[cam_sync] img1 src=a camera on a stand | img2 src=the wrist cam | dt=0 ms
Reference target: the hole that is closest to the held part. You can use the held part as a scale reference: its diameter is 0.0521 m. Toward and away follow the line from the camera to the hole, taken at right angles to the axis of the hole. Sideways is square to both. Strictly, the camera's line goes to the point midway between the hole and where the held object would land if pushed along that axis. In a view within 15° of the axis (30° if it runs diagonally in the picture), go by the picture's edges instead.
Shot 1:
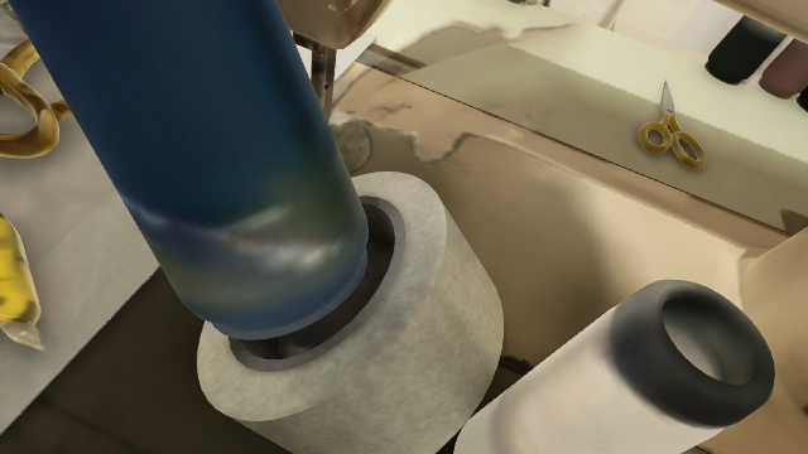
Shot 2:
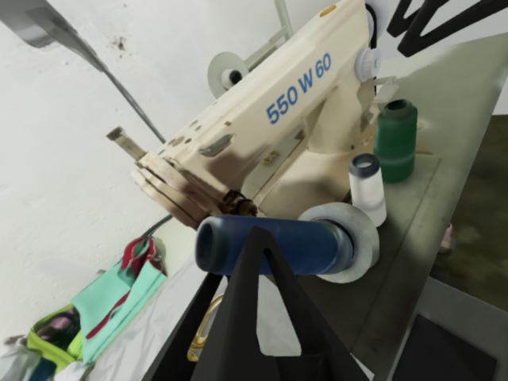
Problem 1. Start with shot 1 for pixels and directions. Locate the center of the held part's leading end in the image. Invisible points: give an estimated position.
(288, 276)
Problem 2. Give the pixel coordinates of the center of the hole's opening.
(313, 272)
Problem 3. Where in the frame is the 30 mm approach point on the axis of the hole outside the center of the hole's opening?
(244, 205)
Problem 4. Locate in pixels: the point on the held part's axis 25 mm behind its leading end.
(252, 202)
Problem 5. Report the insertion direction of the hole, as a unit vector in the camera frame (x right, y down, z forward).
[0.48, 0.65, 0.59]
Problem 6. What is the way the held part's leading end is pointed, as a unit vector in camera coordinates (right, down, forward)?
[0.23, 0.81, 0.54]
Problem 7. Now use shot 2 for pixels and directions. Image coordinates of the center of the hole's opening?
(326, 243)
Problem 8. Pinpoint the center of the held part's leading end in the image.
(330, 247)
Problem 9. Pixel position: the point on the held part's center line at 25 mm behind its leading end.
(318, 247)
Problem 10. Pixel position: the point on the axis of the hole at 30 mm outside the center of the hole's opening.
(316, 250)
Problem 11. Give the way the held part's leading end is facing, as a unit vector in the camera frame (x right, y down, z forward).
[0.77, 0.21, 0.60]
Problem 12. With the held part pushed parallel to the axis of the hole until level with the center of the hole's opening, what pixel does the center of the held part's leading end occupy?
(332, 245)
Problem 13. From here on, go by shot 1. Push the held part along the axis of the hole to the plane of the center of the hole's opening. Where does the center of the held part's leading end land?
(304, 291)
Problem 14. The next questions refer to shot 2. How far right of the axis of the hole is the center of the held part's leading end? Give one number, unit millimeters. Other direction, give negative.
6.6
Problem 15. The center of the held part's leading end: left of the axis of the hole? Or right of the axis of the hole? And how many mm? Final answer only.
6.6 mm right
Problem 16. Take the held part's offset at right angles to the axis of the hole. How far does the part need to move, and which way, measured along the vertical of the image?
1.1 mm toward the top
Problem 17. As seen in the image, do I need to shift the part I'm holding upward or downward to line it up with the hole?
upward
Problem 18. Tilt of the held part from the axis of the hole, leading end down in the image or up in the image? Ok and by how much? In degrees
14° down
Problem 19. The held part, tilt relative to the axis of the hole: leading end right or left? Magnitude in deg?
10° right
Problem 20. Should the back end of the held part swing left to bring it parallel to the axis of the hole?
No
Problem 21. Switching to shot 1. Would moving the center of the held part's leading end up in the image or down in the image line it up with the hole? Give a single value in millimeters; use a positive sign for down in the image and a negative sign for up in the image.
-5.5
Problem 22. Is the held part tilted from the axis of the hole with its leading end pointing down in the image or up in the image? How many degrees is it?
17° down
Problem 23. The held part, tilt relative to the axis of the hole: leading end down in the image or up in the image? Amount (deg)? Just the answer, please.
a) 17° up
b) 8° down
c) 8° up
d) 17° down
d
